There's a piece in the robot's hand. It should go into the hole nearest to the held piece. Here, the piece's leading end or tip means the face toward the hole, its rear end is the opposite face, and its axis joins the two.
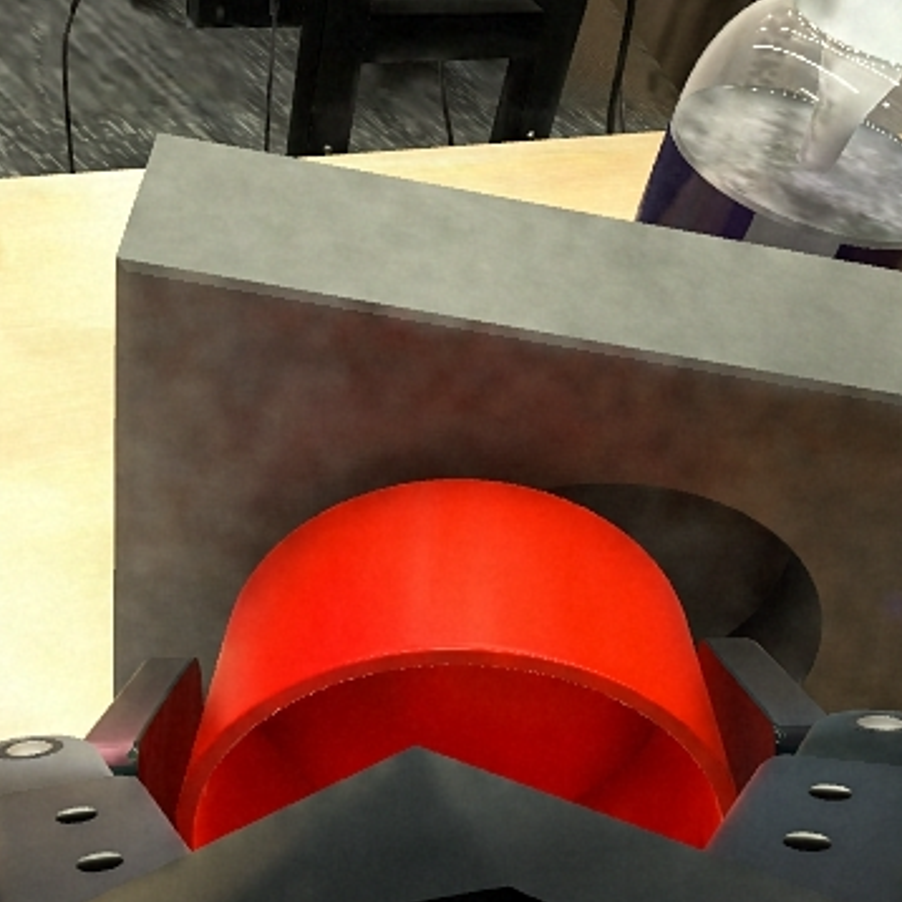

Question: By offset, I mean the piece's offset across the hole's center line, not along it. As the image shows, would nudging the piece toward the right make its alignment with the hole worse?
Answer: No

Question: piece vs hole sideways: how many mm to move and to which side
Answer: 17 mm, right

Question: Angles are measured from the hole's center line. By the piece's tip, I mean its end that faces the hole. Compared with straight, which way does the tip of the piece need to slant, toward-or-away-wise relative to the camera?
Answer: Toward the camera

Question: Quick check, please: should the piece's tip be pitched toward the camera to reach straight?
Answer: Yes

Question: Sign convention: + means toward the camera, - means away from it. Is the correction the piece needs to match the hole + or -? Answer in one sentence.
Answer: The correction is -.
